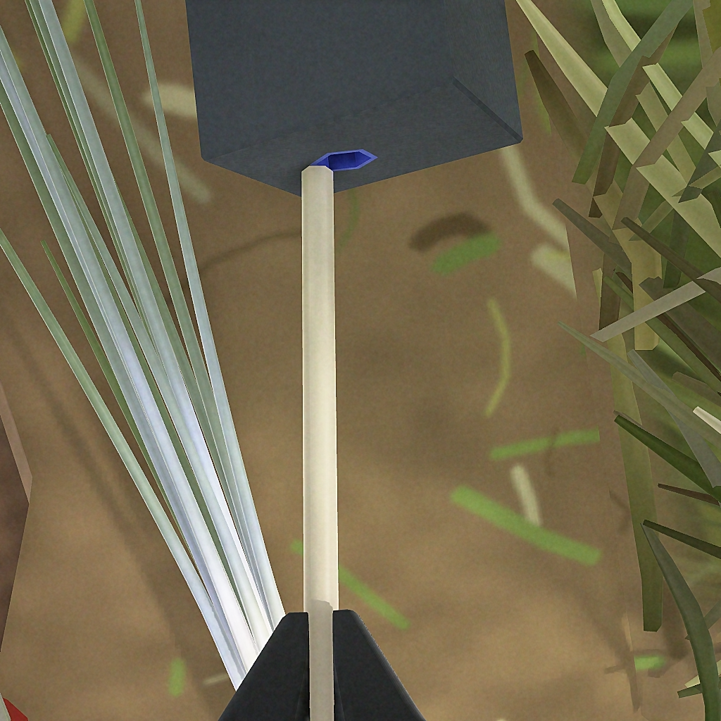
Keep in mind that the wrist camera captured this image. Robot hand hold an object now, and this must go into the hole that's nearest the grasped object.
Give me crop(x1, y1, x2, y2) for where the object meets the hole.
crop(190, 110, 440, 360)
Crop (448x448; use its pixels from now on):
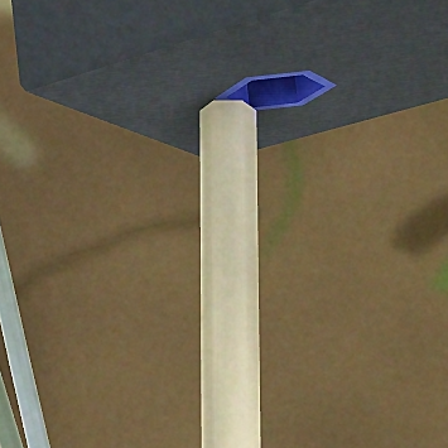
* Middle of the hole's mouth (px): [275, 91]
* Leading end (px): [228, 110]
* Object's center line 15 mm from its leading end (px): [229, 280]
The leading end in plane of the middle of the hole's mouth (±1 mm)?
Yes
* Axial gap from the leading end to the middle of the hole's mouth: 1 mm
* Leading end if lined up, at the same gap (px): [276, 98]
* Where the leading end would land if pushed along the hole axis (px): [227, 103]
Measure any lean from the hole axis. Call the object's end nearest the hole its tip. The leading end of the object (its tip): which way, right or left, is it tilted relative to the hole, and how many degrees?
Right, 5.6°
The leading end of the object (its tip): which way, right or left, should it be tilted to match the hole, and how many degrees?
Left, 5.6°
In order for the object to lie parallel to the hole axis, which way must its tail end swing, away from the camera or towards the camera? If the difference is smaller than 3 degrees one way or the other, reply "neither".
Away
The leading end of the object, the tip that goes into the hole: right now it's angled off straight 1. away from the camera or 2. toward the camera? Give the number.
1
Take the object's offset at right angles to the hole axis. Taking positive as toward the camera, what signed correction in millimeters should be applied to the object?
+2 mm
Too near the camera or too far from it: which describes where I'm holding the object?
Too far from it.
